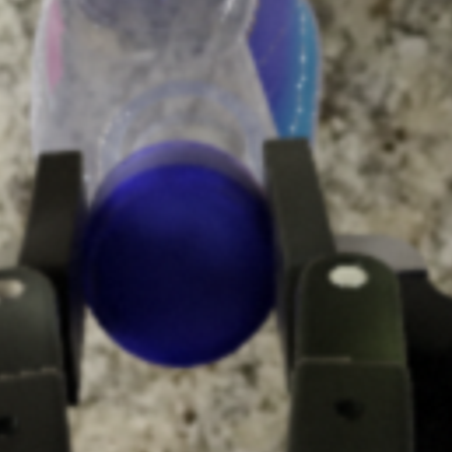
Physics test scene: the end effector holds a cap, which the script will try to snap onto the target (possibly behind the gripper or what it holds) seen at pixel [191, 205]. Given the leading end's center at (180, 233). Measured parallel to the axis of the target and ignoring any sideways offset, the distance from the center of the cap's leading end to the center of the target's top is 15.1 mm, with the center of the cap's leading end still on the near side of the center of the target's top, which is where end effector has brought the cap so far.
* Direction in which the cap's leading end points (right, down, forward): [-0.01, 0.02, 1.00]
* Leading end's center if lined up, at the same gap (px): (196, 247)
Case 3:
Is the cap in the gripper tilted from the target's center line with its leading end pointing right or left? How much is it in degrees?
Right, 1°
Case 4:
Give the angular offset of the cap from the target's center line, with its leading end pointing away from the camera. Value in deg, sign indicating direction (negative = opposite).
14
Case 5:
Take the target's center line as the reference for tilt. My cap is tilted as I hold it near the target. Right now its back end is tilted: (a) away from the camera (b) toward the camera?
b
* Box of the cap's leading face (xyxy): [86, 139, 274, 328]
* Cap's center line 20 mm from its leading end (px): (181, 267)
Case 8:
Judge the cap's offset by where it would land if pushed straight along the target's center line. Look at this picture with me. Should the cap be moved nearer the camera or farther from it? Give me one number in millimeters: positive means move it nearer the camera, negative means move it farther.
-2.8 mm
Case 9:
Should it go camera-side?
No.
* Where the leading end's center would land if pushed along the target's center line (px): (176, 192)
